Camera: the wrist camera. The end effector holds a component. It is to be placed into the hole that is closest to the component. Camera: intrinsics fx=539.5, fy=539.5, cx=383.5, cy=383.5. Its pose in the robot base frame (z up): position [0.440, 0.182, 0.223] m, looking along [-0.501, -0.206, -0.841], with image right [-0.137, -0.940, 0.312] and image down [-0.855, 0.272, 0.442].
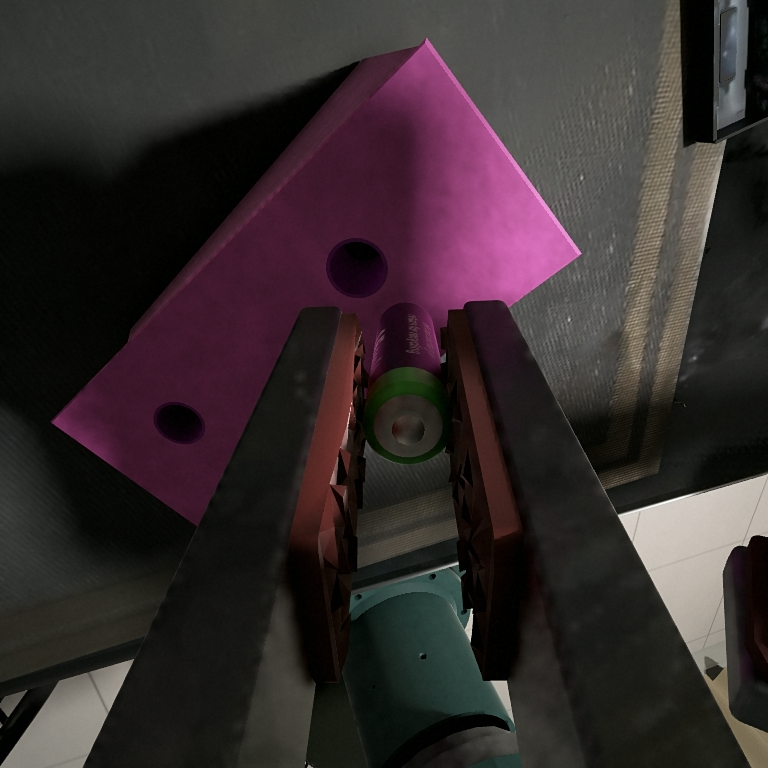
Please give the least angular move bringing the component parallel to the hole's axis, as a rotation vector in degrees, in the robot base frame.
[-2, -9, 4]
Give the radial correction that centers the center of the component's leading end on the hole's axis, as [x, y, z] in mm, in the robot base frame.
[1.9, 10.9, -4.1]
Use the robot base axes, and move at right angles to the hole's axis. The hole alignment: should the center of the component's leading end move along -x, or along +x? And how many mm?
+x, 2 mm
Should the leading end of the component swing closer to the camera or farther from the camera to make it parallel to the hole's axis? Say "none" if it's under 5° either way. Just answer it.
Closer
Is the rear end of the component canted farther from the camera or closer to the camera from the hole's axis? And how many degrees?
Closer, 10°
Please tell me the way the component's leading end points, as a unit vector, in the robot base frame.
[-0.18, -0.32, -0.93]
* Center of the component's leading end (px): (405, 328)
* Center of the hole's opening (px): (356, 268)
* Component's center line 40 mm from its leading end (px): (407, 415)
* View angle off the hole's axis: 19°
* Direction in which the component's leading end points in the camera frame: [0.03, -0.35, 0.94]
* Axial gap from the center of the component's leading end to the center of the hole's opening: 33 mm
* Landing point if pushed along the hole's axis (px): (406, 270)
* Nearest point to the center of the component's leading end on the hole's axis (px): (342, 326)
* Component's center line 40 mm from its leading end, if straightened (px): (403, 466)
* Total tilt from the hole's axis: 10°
